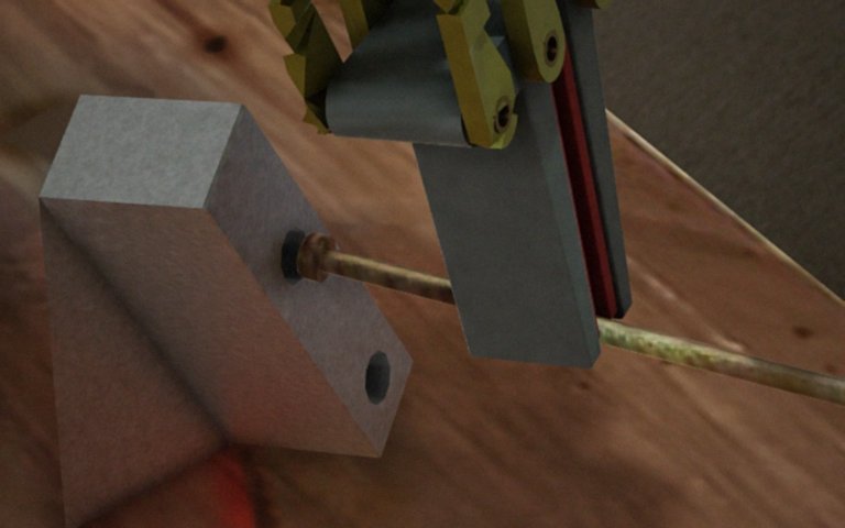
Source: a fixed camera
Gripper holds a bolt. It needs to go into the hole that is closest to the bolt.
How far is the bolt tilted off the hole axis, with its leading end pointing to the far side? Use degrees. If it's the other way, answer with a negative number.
-6.3
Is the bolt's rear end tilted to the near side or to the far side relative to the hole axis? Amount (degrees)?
6.3° to the far side
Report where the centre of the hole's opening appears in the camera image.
(294, 255)
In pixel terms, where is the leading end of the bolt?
(305, 254)
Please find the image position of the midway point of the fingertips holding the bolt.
(548, 314)
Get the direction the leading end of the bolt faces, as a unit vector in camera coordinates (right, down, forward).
[-0.91, -0.23, 0.33]
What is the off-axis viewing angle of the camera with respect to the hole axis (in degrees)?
61.8
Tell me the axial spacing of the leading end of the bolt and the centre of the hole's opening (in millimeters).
1.9
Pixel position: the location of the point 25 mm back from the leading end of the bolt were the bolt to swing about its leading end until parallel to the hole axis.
(431, 263)
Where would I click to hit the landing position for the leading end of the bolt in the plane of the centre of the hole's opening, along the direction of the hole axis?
(295, 253)
